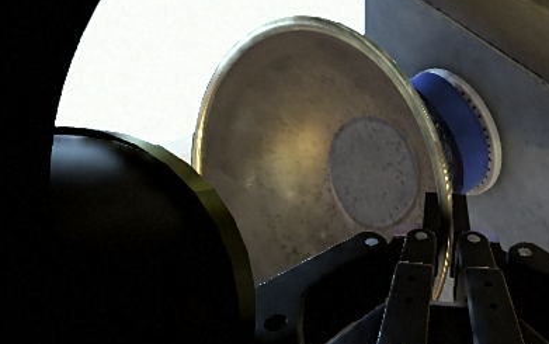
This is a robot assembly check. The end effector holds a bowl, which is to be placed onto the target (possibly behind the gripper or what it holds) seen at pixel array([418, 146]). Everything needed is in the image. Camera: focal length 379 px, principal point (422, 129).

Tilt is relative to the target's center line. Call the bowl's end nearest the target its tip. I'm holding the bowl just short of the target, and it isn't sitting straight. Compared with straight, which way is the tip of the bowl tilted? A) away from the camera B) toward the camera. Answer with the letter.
A
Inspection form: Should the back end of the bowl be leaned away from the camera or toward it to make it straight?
The back end should be leaned 31° away from the camera.
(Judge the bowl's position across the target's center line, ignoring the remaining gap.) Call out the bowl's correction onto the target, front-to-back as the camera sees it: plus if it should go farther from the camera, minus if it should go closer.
-20 mm
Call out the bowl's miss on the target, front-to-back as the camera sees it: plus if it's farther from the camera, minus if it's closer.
+20 mm
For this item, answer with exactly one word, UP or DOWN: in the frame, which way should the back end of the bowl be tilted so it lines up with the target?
DOWN
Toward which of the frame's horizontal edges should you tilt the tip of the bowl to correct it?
Toward the top edge
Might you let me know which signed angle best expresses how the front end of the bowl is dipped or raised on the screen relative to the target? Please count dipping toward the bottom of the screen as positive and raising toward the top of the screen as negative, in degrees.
+7°
